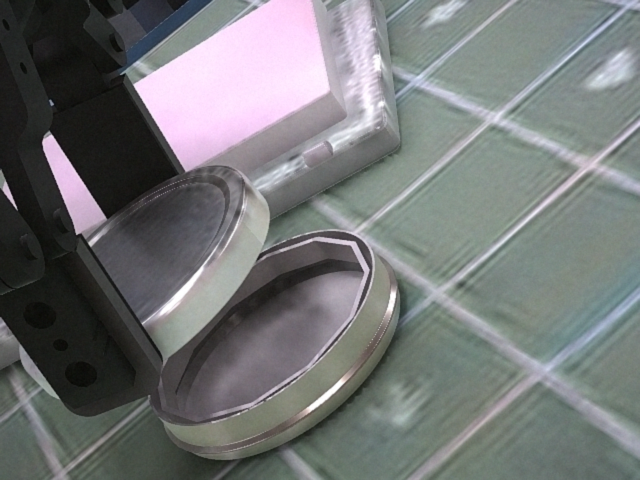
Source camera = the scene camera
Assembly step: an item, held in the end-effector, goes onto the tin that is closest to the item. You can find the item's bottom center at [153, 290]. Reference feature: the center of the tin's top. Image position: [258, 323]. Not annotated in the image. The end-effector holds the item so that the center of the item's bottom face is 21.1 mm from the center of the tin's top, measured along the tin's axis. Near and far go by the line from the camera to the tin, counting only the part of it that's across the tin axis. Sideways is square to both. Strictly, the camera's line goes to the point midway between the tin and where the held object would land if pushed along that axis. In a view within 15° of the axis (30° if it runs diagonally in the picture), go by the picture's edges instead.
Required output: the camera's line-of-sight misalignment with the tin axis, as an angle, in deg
62°
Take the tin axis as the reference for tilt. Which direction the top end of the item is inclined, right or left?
It is inclined to the left.
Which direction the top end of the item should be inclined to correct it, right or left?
It should be inclined to the right.
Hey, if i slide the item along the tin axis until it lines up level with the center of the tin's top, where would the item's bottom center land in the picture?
[205, 353]
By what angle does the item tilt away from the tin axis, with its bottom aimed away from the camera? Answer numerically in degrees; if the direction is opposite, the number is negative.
-1
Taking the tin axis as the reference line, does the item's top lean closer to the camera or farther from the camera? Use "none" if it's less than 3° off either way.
none
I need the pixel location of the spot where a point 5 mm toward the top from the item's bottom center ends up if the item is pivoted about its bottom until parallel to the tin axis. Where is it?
[141, 275]
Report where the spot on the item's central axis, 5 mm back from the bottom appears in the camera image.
[140, 276]
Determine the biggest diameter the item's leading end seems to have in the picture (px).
290 px
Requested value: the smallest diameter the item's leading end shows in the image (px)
113 px
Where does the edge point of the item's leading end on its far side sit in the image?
[123, 248]
